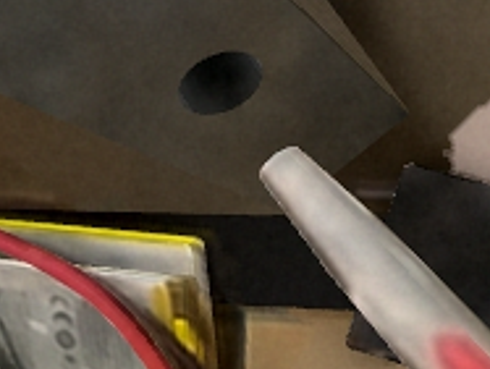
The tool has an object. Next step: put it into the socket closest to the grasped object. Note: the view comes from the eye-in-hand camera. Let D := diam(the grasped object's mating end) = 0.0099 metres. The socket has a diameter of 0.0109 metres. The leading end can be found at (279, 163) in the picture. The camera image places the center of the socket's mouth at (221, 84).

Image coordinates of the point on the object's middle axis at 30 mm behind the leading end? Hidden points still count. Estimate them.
(441, 341)

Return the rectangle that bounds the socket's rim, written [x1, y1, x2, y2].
[178, 51, 262, 114]

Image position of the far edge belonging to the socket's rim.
(237, 106)

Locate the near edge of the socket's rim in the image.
(204, 58)

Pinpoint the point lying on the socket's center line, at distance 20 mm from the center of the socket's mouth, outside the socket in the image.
(302, 203)

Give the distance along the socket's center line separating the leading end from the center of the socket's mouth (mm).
13.8 mm

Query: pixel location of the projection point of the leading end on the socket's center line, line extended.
(276, 165)

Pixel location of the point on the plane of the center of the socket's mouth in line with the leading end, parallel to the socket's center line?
(224, 81)

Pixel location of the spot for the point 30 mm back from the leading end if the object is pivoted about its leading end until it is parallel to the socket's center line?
(410, 357)

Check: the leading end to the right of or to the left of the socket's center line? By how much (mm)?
Right, 0.4 mm

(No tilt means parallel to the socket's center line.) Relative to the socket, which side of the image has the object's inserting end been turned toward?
Left

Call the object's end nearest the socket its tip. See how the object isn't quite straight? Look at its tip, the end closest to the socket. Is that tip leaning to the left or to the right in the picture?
Left

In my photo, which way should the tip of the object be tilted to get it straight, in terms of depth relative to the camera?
Away from the camera

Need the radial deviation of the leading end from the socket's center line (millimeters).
0.4 mm
